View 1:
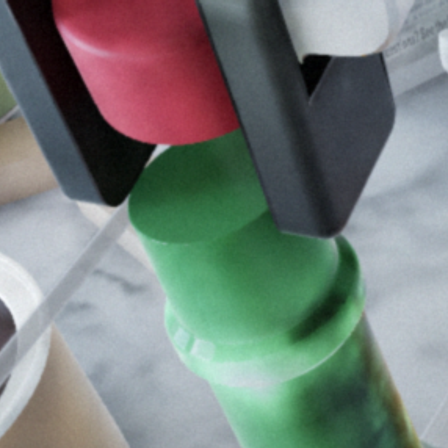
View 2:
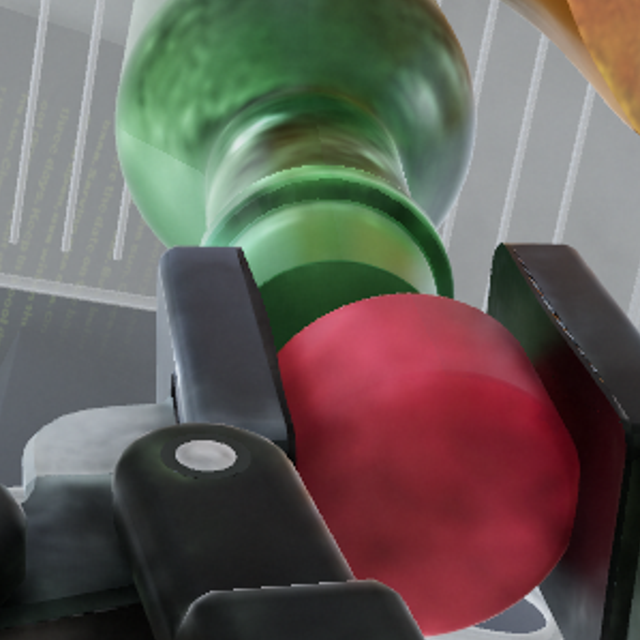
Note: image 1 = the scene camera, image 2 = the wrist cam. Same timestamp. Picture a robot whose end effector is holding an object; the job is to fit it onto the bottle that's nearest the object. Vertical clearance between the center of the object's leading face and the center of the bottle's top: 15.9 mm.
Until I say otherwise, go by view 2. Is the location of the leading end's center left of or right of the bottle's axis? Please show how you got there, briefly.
Leading end at (391, 422), bottle at (333, 372)
Gap along the axis ≈ 15.9 mm
Pushed straight on, it lands at (375, 350)
Its miss has a component of 44.9 px right
Scale that way ≈ 11.3 px/mm
Offset = 44.9 / 11.3 = 4.0 mm
Answer: right

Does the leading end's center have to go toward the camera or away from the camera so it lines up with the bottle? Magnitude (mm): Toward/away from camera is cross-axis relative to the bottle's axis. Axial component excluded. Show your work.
View 2: leading end at (391, 422), bottle at (333, 372)
View 1: leading end at (197, 64), bottle at (210, 181)
Let g be the gap along the axis, d the offset away from view 2's camera, and s the offset to the right in view 2
s ≈ 4.0 mm
In view 2 it looks 4.7 mm out along the axis: 0.38 g + 0.93 d - 0.03 s = 4.7
In view 1 it looks 12.4 mm out along the axis: 0.81 g - 0.52 d - 0.28 s = 12.4
Solving: g = 15.9 mm, d = -1.3 mm
Answer: away, 1.3 mm

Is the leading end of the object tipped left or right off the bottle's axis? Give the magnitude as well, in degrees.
left, 5°

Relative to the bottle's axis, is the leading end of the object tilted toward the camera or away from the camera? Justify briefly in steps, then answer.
Leading end at (391, 422)
10 mm back along its center line: (418, 489)
If it were straight, that would be at (403, 474)
The difference has a component of 18.4 px away from the camera
At about 11.87 px/mm, that's 18.4 / 11.87 = 1.6 mm
Its rear end leans asin(1.6 / 10) = 9° that way, so its leading end points toward the camera
Answer: toward
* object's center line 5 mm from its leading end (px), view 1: (184, 32)
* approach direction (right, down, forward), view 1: [0.28, 0.67, 0.68]
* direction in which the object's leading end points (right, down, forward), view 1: [0.22, 0.55, 0.80]
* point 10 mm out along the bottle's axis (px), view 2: (341, 416)
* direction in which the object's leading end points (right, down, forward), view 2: [-0.02, -0.44, 0.90]
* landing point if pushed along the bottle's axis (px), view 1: (243, 170)
